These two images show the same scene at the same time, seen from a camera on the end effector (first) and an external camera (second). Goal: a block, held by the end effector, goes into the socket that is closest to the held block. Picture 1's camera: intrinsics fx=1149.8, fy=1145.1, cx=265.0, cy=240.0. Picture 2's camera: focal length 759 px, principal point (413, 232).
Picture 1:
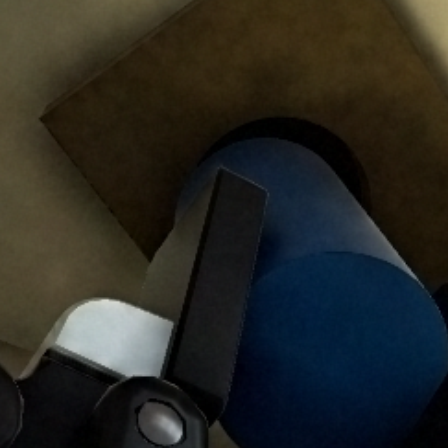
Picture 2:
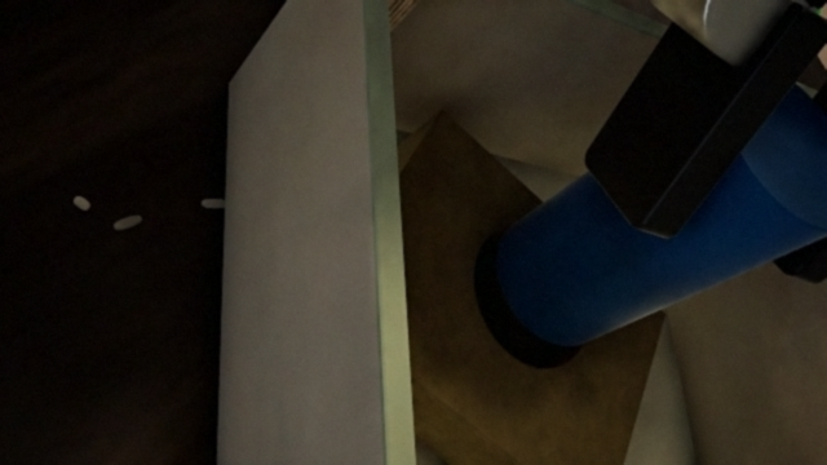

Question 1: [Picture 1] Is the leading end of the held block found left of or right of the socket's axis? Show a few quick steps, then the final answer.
Leading end at (262, 222), socket at (279, 210)
Gap along the axis ≈ 3.7 mm
Pushed straight in, it lands at (260, 218)
Its miss has a component of 19.1 px left
Scale that way ≈ 5.82 px/mm
Offset = 19.1 / 5.82 = 3.3 mm
=> Left
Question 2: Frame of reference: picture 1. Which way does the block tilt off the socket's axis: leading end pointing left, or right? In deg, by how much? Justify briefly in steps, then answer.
Leading end at (262, 222)
50 mm back along its center line: (316, 338)
If it were straight, that would be at (303, 310)
The difference has a component of 13.3 px right
At about 7.85 px/mm, that's 13.3 / 7.85 = 1.7 mm
Its back end leans asin(1.7 / 50) = 2° that way, so its leading end points left
=> 2° left
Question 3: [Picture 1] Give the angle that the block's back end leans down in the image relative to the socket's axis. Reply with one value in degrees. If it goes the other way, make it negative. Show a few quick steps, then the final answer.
Leading end at (262, 222)
50 mm back along its center line: (316, 338)
If it were straight, that would be at (303, 310)
The difference has a component of 28.9 px down in the image
At about 7.53 px/mm, that's 28.9 / 7.53 = 3.8 mm
Its back end leans asin(3.8 / 50) = 4° that way, so its leading end points up in the image
=> 4
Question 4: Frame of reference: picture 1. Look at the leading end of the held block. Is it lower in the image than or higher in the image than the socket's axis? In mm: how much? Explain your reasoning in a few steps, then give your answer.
Leading end at (262, 222), socket at (279, 210)
Gap along the axis ≈ 3.7 mm
Pushed straight in, it lands at (260, 218)
Its miss has a component of 7.6 px down in the image
Scale that way ≈ 5.7 px/mm
Offset = 7.6 / 5.7 = 1.3 mm
=> 1.3 mm lower
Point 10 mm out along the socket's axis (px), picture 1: (286, 222)
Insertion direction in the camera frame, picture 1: [-0.11, -0.24, 0.97]
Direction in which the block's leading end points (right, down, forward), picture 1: [-0.14, -0.31, 0.94]
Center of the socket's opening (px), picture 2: (534, 294)
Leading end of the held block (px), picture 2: (553, 280)
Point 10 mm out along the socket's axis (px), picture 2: (565, 281)
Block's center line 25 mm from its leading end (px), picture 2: (635, 233)
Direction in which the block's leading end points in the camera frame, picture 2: [-0.48, 0.40, 0.78]
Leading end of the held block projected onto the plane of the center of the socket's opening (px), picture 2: (541, 285)
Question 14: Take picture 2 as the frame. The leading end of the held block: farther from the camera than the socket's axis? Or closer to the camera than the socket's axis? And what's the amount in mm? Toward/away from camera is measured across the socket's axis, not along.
3.3 mm farther
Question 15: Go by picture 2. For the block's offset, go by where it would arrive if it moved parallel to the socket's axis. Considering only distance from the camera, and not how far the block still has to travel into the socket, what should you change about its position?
Move it closer to the camera
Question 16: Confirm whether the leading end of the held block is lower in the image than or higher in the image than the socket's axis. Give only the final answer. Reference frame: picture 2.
Higher
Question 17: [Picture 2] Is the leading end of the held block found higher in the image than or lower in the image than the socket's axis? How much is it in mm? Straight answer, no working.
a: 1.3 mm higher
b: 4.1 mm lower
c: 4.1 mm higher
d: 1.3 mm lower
a
